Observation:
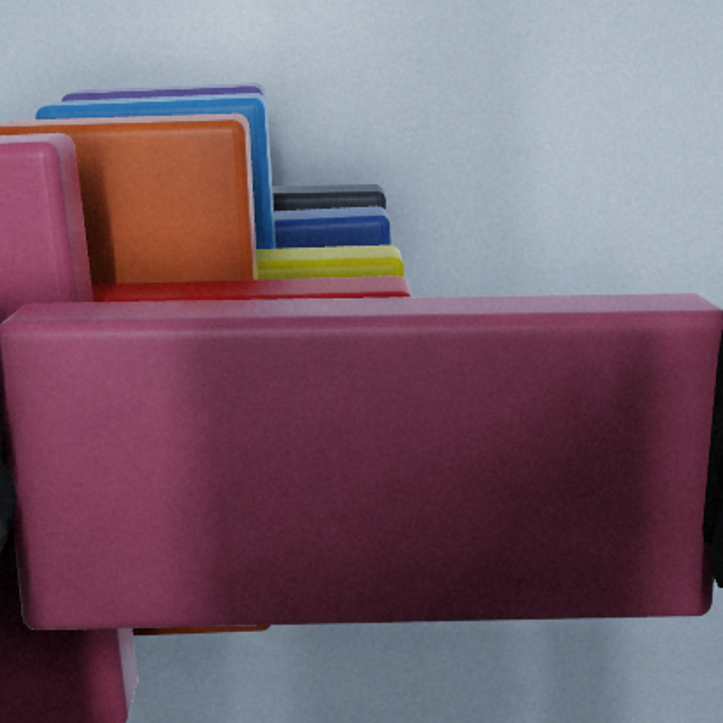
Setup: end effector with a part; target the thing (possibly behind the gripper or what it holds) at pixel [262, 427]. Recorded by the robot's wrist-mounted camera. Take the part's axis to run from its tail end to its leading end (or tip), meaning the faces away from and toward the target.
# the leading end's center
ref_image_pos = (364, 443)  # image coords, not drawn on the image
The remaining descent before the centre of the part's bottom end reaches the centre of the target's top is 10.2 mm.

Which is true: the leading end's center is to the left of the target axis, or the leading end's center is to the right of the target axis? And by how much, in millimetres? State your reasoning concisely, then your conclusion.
Leading end at (364, 443), target at (262, 427)
Gap along the axis ≈ 10.2 mm
Pushed straight on, it lands at (360, 393)
Its miss has a component of 96.3 px to the right
Scale that way ≈ 13.6 px/mm
Offset = 96.3 / 13.6 = 7.1 mm
Final answer: 7.1 mm right
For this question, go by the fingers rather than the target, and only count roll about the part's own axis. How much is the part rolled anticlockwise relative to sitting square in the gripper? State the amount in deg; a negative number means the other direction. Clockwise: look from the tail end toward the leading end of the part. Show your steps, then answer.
Across its leading end, its midline runs from (32, 449) to (693, 437)
Square in the fingers, that would run from (32, 445) to (693, 441)
So it's rolled about 1° anticlockwise
Final answer: 1
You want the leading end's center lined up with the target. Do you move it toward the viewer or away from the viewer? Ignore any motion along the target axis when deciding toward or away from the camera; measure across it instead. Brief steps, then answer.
Leading end at (364, 443), target at (262, 427)
Gap along the axis ≈ 10.2 mm
Pushed straight on, it lands at (360, 393)
Its miss has a component of 36.7 px toward the viewer
Scale that way ≈ 12.83 px/mm
Offset = 36.7 / 12.83 = 2.9 mm
Final answer: Away
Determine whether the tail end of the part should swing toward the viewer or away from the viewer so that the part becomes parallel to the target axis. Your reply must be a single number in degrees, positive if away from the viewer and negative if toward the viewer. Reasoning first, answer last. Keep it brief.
Leading end at (364, 443)
10 mm back along its center line: (370, 499)
If it were straight, that would be at (370, 506)
The difference has a component of 6.3 px toward the viewer
At about 16.18 px/mm, that's 6.3 / 16.18 = 0.4 mm
Its tail end leans asin(0.4 / 10) = 2° that way, so its leading end points away from the viewer
Final answer: 2
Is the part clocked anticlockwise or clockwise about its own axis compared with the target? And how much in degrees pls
0°
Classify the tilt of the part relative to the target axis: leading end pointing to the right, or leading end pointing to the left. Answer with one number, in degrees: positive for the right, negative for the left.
0
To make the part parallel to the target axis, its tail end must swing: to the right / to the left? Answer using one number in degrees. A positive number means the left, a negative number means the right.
0
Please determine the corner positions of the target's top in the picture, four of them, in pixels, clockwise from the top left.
(93, 299), (418, 291), (419, 545), (117, 554)
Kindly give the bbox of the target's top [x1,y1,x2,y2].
[93, 291, 419, 554]
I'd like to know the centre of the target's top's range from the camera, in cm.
8.7 cm
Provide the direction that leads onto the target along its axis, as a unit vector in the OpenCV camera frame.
[-0.03, -0.32, 0.95]
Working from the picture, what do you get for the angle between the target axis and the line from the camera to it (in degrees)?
20
